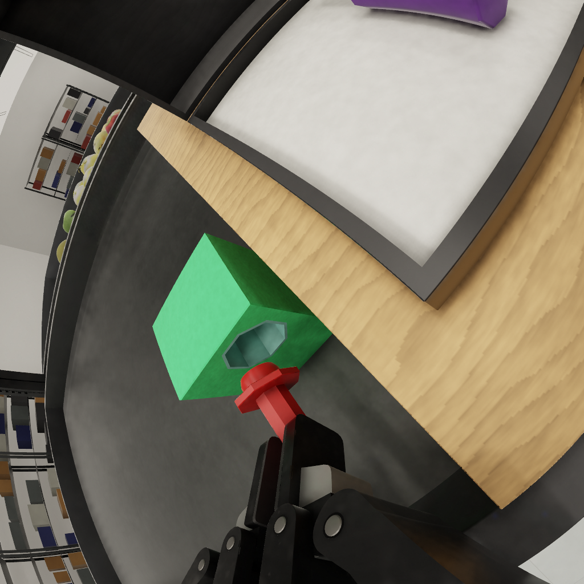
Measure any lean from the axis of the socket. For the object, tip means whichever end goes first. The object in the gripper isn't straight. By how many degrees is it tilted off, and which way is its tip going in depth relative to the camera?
4.0°, tip toward the camera
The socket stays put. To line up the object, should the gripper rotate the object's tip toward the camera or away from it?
Rotate the tip 4.0° away from the camera.
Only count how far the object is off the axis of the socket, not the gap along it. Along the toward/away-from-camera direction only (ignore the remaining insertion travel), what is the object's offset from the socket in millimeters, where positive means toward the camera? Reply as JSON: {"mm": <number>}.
{"mm": 6.3}
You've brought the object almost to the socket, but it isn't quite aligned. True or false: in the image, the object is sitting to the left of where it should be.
True
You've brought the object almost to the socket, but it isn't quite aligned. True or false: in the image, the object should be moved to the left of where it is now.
False
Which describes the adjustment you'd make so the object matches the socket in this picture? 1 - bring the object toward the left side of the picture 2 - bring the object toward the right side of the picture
2
